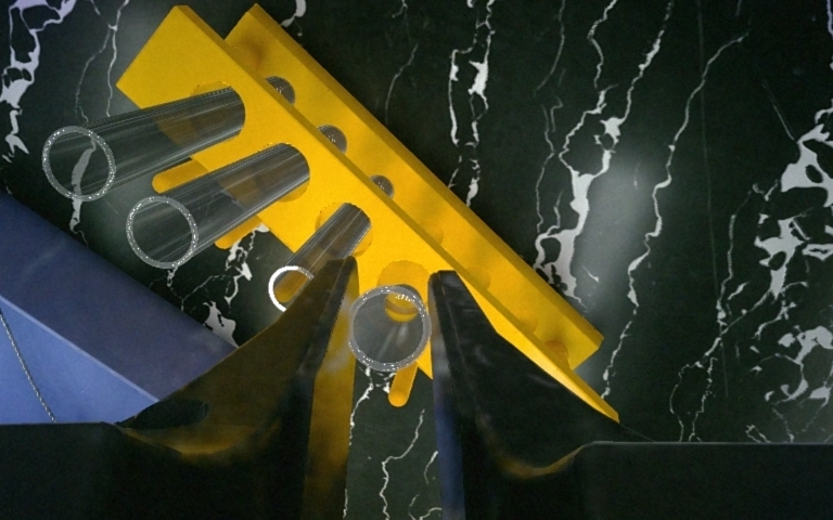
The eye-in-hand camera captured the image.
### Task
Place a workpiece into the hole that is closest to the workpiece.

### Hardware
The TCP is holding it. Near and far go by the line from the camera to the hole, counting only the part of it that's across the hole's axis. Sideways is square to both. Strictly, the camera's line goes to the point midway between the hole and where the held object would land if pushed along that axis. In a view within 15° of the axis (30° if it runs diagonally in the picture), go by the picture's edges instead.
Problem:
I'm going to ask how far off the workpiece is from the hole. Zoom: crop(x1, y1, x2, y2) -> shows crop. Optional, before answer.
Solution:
crop(310, 230, 530, 450)
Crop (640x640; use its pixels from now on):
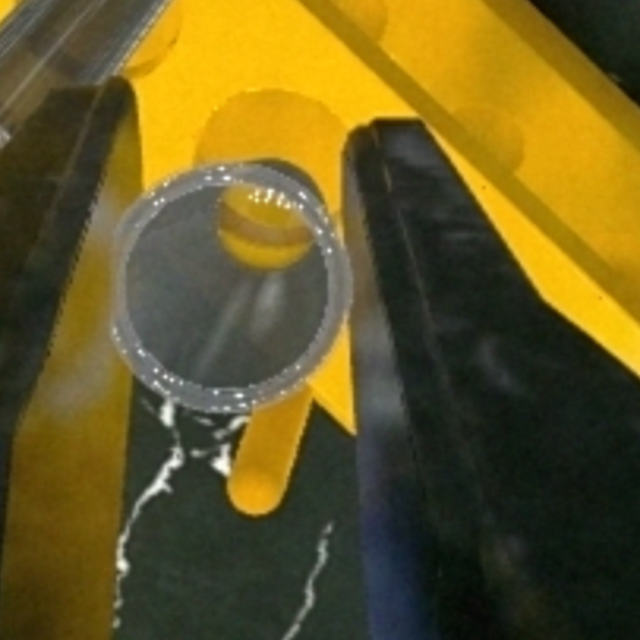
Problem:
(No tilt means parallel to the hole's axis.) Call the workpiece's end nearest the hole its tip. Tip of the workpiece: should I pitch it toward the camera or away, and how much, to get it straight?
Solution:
Toward, 20°
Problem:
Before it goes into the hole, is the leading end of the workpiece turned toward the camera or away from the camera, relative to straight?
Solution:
away
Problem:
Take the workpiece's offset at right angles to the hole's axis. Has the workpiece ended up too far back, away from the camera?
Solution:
Yes
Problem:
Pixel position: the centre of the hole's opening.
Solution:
(275, 169)
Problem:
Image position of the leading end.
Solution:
(268, 215)
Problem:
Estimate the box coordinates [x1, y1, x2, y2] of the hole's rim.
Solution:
[192, 89, 358, 247]
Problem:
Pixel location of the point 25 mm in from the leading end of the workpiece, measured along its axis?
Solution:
(265, 221)
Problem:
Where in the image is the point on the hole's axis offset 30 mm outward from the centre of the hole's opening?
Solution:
(238, 253)
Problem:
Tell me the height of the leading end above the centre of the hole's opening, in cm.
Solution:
0.3
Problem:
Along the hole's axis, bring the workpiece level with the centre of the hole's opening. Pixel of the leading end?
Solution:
(272, 206)
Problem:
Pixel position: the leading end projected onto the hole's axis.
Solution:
(271, 178)
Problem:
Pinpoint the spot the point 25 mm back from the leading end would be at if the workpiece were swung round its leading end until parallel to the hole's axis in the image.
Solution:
(237, 289)
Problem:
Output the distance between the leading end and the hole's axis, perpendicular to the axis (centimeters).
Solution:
0.5
